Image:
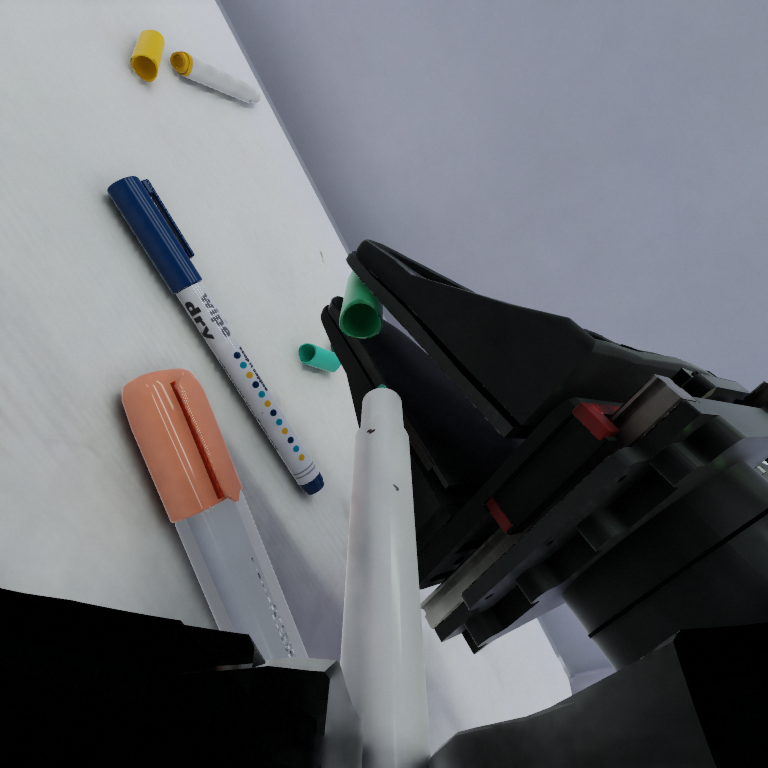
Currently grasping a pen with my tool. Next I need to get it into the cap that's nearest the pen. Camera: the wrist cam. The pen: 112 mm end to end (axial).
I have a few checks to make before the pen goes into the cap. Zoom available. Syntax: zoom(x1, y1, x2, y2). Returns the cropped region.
zoom(250, 300, 520, 570)
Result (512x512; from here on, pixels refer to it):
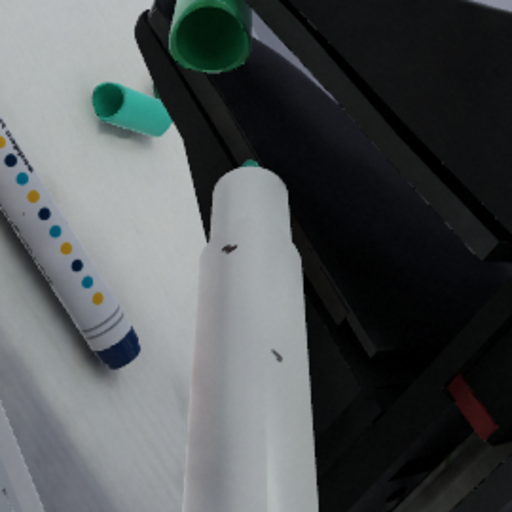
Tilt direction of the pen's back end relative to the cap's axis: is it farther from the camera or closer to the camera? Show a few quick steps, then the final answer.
Leading end at [250, 162]
30 mm back along its center line: [250, 334]
If it were straight, that would be at [248, 317]
The difference has a component of 17.6 px farther from the camera
At about 7.22 px/mm, that's 17.6 / 7.22 = 2.4 mm
Its back end leans asin(2.4 / 30) = 5° that way, so its leading end points closer to the camera
Answer: farther
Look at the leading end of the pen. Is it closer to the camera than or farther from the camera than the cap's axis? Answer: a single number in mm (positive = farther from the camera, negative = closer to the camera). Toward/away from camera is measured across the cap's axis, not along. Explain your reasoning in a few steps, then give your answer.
Leading end at [250, 162], cap at [210, 39]
Gap along the axis ≈ 19.4 mm
Pushed straight in, it lands at [250, 93]
Its miss has a component of 51.9 px farther from the camera
Scale that way ≈ 6.12 px/mm
Offset = 51.9 / 6.12 = 8.5 mm
Answer: 8.5
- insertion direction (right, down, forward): [0.00, -0.53, 0.85]
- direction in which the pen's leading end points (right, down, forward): [-0.01, -0.60, 0.80]
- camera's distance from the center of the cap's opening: 13.1 cm
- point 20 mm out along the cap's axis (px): [203, 105]
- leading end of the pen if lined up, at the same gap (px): [203, 103]
